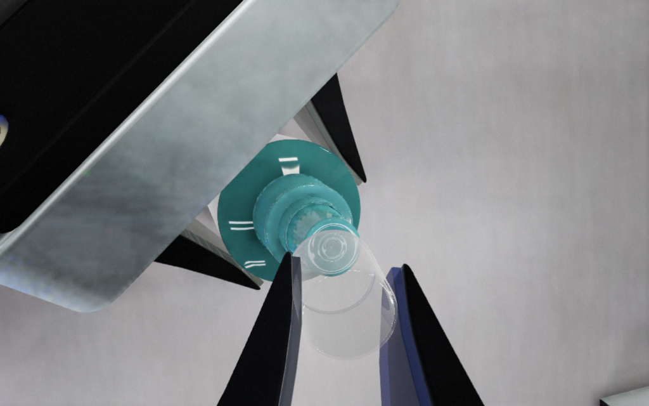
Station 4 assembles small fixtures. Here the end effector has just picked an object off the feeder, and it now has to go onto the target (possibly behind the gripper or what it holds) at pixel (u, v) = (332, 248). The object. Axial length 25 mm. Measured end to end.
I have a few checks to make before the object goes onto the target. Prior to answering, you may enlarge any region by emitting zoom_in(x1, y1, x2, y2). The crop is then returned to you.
zoom_in(230, 200, 390, 360)
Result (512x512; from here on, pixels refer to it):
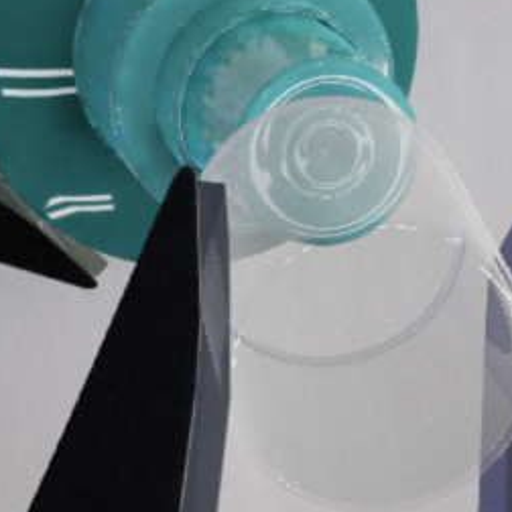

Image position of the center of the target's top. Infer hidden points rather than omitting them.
[329, 154]

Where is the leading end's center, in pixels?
[327, 232]

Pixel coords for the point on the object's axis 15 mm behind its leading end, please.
[357, 309]

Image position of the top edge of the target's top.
[330, 57]

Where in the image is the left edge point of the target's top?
[233, 160]

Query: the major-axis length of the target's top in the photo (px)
195

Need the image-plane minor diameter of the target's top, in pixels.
181

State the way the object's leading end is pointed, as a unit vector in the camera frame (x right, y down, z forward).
[-0.11, -0.22, 0.97]

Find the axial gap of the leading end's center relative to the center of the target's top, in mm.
4

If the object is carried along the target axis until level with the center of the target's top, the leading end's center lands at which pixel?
[312, 215]

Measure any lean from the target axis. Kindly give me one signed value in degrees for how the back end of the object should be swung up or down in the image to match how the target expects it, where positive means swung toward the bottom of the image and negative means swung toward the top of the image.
-3°

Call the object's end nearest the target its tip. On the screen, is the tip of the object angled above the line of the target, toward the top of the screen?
Yes

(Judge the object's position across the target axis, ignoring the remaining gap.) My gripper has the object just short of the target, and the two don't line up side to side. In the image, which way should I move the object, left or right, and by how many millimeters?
Right, 1 mm

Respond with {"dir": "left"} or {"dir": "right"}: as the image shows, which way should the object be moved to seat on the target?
{"dir": "right"}

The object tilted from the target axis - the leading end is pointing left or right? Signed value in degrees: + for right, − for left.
8

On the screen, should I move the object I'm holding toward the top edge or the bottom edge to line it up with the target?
top

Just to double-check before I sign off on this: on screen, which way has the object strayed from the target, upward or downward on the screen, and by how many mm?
Downward, 5 mm
